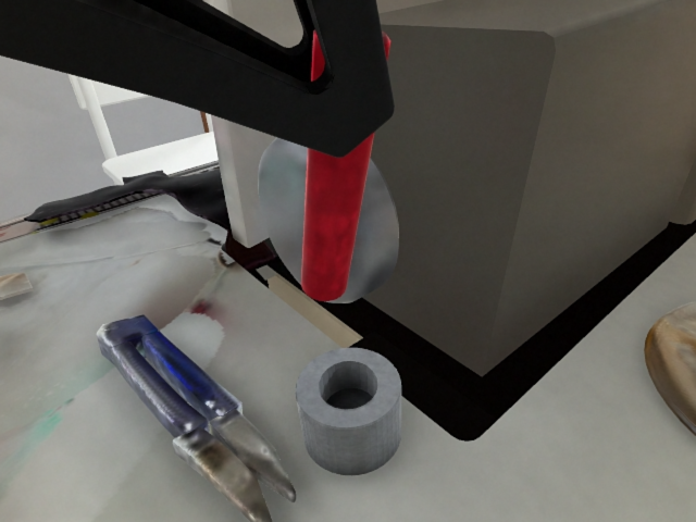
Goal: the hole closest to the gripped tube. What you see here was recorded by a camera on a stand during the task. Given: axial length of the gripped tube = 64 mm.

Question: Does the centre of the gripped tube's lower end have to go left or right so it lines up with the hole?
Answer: Right
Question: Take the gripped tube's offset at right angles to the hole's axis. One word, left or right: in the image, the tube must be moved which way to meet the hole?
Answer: right
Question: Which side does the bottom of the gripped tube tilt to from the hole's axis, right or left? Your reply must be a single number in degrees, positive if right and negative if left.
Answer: -9
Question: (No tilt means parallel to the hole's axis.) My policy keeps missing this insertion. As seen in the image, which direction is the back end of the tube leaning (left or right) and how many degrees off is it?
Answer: Right, 9 degrees
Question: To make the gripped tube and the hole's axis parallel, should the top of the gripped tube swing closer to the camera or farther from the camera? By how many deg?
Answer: 6 deg farther
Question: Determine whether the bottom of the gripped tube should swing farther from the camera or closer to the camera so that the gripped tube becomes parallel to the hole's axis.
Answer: Closer
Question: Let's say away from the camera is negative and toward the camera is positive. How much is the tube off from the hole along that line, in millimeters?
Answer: -8.4 mm
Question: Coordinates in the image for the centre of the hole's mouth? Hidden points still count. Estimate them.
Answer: [348, 383]
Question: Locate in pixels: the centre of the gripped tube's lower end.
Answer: [323, 284]
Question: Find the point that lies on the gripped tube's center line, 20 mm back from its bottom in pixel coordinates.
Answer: [330, 222]
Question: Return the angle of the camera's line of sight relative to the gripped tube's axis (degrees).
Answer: 50
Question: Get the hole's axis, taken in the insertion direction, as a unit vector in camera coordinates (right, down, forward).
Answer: [0.06, 0.84, 0.54]
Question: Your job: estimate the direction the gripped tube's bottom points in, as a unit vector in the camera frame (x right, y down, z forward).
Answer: [-0.11, 0.79, 0.60]
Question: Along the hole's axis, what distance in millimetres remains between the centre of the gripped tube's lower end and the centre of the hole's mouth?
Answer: 29.9 mm
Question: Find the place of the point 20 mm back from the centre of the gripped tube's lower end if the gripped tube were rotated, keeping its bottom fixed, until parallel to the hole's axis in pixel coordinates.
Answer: [316, 218]
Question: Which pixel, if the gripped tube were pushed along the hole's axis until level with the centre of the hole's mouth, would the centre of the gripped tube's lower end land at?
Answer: [332, 364]
